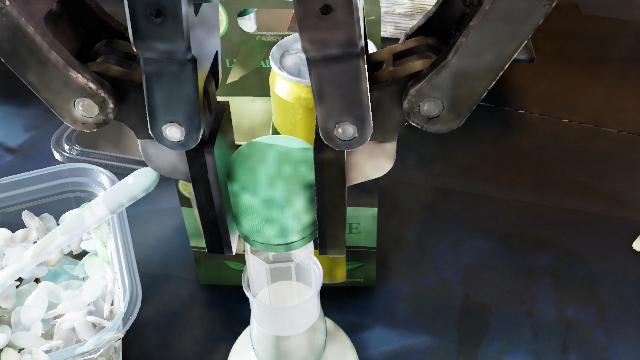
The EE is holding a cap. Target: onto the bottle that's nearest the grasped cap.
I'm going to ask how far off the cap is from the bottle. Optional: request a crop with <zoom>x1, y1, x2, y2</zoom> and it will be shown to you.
<zoom>180, 130, 350, 300</zoom>
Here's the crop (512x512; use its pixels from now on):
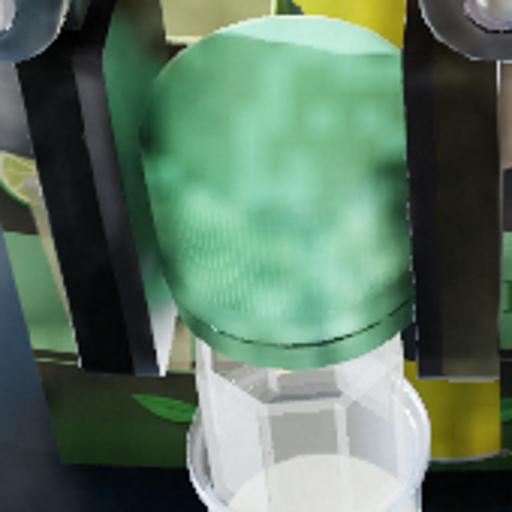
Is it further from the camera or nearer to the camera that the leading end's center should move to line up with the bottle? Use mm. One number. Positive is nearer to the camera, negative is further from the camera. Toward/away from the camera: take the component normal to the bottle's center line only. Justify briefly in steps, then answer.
Leading end at (303, 267), bottle at (298, 335)
Gap along the axis ≈ 6.1 mm
Pushed straight on, it lands at (308, 313)
Its miss has a component of 21.1 px further from the camera
Scale that way ≈ 7.53 px/mm
Offset = 21.1 / 7.53 = 2.8 mm
Final answer: 2.8
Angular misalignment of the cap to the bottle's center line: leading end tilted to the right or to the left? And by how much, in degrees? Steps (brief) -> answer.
Leading end at (303, 267)
20 mm back along its center line: (283, 110)
If it were straight, that would be at (286, 101)
The difference has a component of 4.0 px to the left
At about 11.62 px/mm, that's 4.0 / 11.62 = 0.3 mm
Its top leans asin(0.3 / 20) = 1° that way, so its leading end points to the right
Final answer: 1° right
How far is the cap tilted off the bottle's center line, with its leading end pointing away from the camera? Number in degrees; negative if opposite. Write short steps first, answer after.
Leading end at (303, 267)
20 mm back along its center line: (283, 110)
If it were straight, that would be at (286, 101)
The difference has a component of 8.8 px nearer to the camera
At about 7.25 px/mm, that's 8.8 / 7.25 = 1.2 mm
Its top leans asin(1.2 / 20) = 3° that way, so its leading end points further from the camera
Final answer: 3
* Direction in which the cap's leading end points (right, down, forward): [0.04, 0.72, 0.69]
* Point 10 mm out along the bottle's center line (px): (290, 259)
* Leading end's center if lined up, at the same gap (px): (293, 289)
